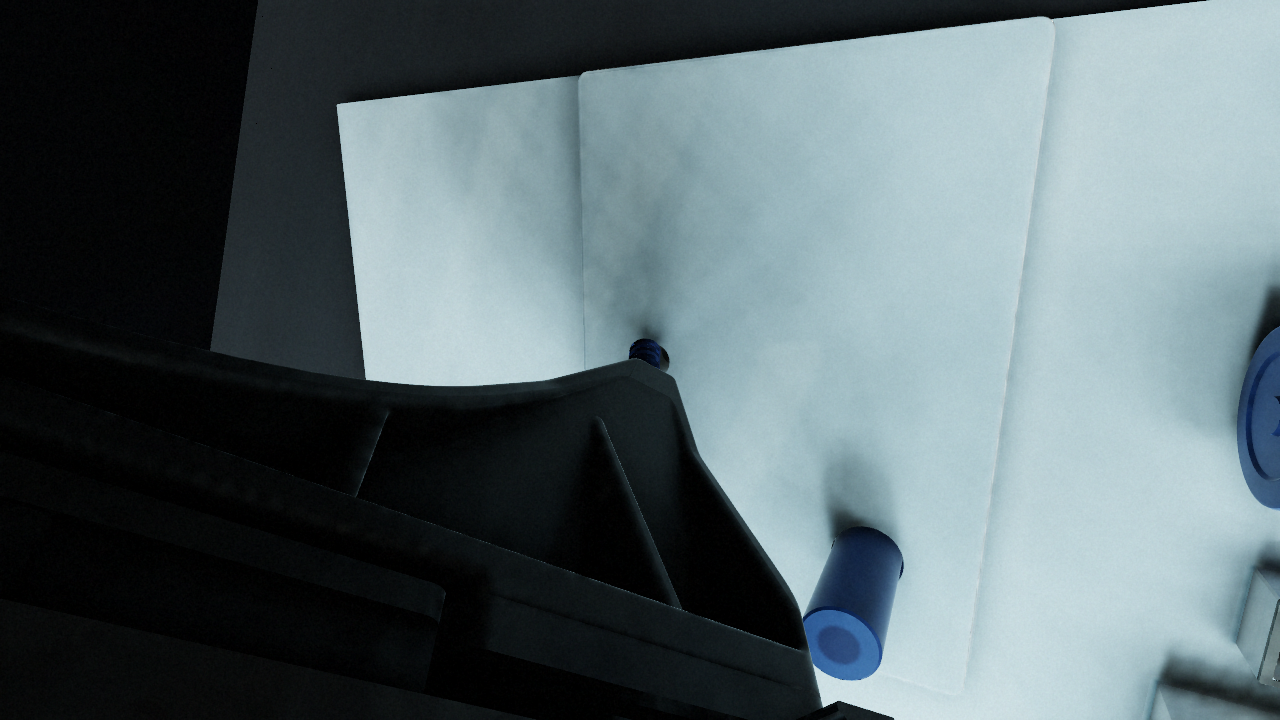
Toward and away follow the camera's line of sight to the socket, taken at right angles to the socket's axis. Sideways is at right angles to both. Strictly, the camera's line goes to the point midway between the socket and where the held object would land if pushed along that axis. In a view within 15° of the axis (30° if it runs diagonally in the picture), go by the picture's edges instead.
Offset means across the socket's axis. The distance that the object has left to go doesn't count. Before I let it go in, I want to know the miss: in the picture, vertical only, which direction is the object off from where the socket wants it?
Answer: Up
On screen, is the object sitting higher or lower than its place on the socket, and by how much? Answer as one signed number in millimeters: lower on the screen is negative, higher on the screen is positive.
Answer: +3.4 mm
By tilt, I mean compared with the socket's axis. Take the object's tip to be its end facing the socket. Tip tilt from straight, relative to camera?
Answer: 11° away from the camera.
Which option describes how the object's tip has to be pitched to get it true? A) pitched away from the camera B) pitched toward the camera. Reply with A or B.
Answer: B
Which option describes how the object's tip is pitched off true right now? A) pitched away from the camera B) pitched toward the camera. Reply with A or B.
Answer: A
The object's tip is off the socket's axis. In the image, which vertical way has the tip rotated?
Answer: Up
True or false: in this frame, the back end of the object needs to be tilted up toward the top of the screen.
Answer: True
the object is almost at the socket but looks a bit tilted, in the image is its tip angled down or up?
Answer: its tip is angled up.
